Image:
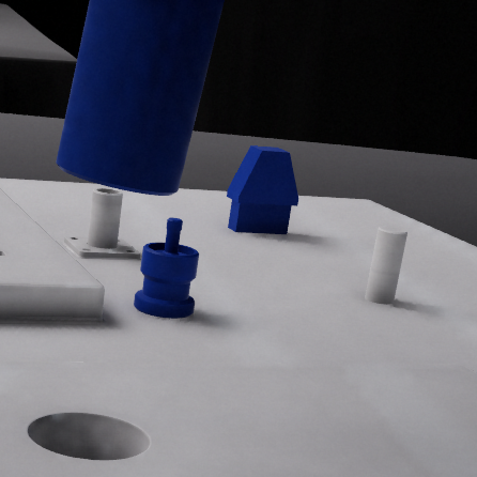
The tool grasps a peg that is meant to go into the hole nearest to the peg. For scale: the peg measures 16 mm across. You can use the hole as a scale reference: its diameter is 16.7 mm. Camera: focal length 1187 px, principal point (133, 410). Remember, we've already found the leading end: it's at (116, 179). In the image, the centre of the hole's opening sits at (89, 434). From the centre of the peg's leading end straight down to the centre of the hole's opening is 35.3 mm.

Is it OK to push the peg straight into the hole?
Not yet. Tilt the peg's top 6° to the left, pivoting on its leading end. Then push it straight in.

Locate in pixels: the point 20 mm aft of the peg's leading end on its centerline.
(152, 19)

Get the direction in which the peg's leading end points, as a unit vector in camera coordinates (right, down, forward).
[-0.23, 0.92, 0.32]

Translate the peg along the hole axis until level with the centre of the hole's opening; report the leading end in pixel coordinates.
(88, 433)

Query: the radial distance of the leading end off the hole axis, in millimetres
0.4 mm
